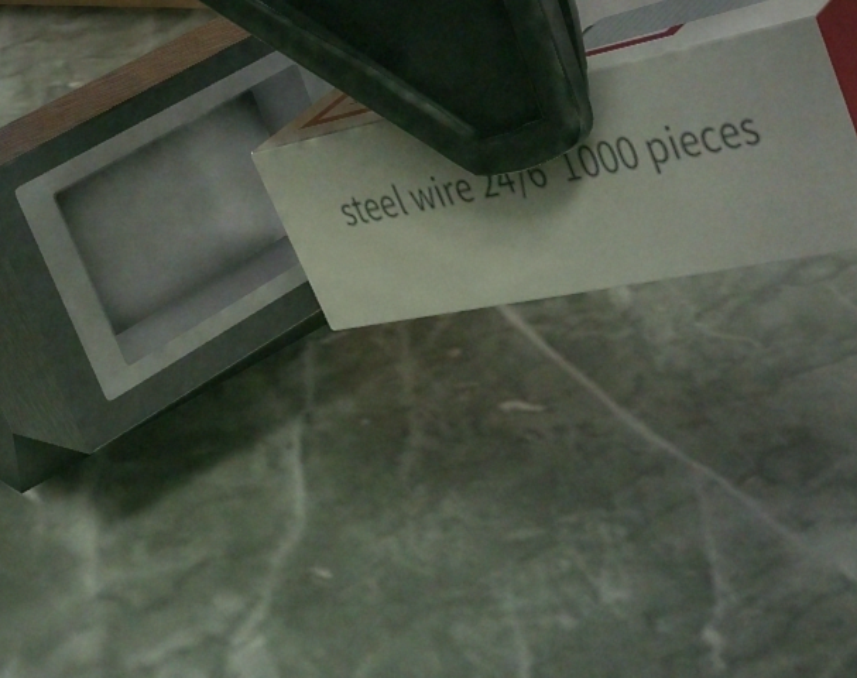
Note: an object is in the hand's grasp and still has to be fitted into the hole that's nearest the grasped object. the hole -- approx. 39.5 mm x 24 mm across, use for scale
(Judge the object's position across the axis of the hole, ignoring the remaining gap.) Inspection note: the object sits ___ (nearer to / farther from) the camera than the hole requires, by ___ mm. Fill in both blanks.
Farther from, 7.3 mm
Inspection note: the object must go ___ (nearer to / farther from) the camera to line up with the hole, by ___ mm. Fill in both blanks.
Nearer to, 7.3 mm
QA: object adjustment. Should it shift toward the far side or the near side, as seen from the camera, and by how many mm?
Near side, 7.3 mm
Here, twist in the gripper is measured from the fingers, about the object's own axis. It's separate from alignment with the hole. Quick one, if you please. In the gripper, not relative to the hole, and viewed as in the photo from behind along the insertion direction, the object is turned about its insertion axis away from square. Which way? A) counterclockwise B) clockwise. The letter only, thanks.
A
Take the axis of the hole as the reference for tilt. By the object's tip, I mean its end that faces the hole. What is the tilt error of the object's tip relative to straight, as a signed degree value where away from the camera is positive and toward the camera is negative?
-14°
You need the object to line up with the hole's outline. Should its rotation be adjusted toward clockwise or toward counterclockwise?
It should be adjusted toward clockwise.
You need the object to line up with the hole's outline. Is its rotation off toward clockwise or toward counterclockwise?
It's off toward counterclockwise.
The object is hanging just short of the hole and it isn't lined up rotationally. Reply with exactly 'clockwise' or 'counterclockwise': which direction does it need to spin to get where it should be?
clockwise
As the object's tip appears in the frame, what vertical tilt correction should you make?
Tip tilted up
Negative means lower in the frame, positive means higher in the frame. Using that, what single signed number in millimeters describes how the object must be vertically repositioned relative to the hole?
-5.6 mm
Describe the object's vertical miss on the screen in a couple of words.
Too far up
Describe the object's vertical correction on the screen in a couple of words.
Move it down
